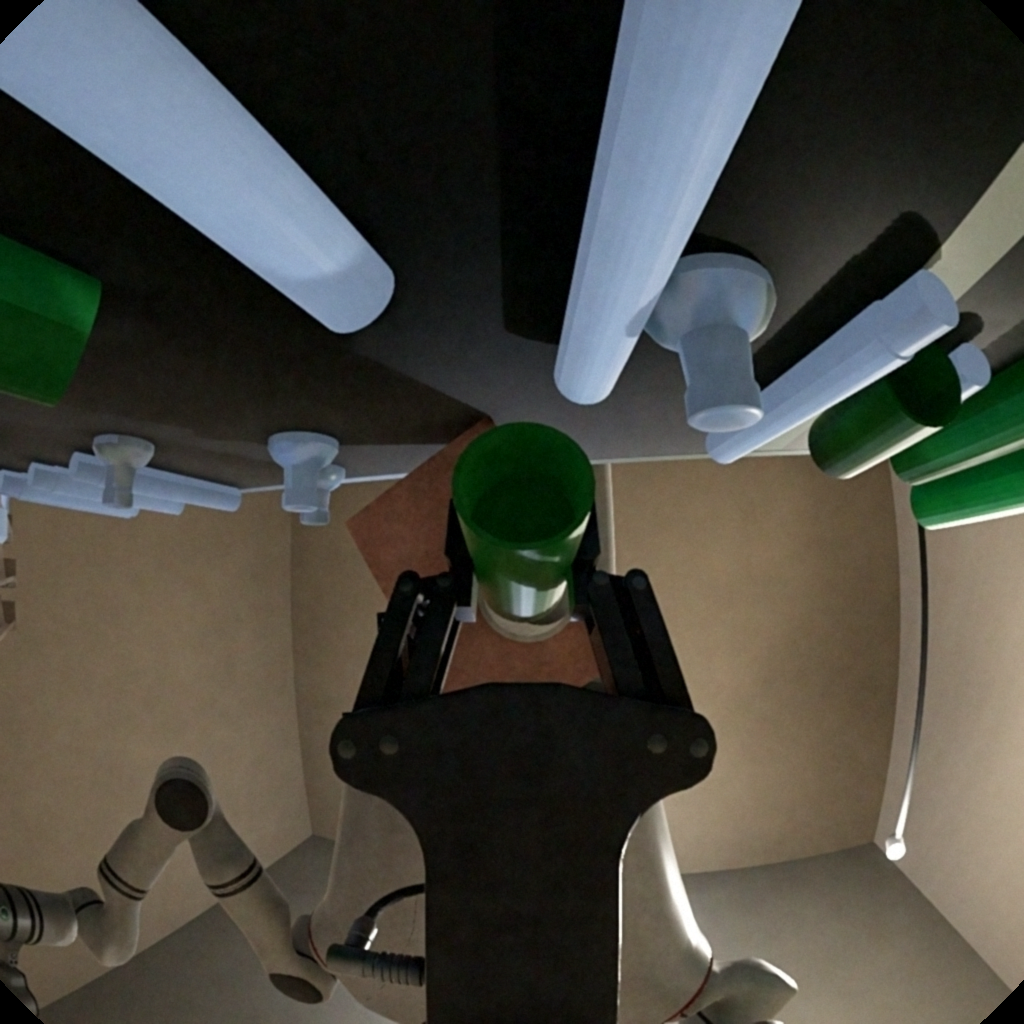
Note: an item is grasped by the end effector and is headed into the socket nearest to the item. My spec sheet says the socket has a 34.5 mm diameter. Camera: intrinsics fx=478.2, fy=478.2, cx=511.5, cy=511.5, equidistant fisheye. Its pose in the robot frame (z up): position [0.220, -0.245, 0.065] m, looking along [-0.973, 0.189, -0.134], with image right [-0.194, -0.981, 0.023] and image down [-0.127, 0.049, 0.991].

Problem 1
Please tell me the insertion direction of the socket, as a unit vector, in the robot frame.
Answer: [-1.00, 0.00, 0.00]
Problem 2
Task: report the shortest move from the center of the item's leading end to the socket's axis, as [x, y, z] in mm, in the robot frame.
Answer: [0.0, -0.2, 3.5]
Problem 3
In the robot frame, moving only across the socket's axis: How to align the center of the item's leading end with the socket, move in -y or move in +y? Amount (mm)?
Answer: 0.2 mm -y
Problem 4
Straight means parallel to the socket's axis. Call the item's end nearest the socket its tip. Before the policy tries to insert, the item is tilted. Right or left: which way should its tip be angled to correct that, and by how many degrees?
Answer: Right, 10 degrees
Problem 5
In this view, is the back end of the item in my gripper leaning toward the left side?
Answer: No
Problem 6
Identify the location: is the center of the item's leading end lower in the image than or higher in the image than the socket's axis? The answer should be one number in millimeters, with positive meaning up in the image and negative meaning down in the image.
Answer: 3.5
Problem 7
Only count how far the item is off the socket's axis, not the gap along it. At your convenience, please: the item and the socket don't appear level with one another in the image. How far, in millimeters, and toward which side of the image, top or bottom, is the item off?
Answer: Toward the top, 3.5 mm
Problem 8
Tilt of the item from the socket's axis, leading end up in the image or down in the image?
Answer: down
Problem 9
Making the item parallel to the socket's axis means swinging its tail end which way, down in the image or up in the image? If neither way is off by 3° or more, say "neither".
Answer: down
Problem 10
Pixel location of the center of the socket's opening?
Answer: (527, 590)
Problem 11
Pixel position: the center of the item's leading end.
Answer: (522, 581)
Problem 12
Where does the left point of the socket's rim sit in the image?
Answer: (482, 590)
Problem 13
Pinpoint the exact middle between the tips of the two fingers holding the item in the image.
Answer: (522, 516)
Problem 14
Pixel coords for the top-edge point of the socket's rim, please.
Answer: (527, 544)
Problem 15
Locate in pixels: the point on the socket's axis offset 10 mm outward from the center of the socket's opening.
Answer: (522, 591)
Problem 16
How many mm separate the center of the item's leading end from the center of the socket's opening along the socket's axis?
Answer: Can't tell exactly from nearly end-on: roughly 1 to 20 mm. A side view would help.
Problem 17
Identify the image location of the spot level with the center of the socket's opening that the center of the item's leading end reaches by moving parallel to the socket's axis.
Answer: (526, 581)
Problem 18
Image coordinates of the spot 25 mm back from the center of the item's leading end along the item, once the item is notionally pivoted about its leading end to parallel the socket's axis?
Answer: (508, 583)
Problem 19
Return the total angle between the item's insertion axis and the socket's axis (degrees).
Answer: 19
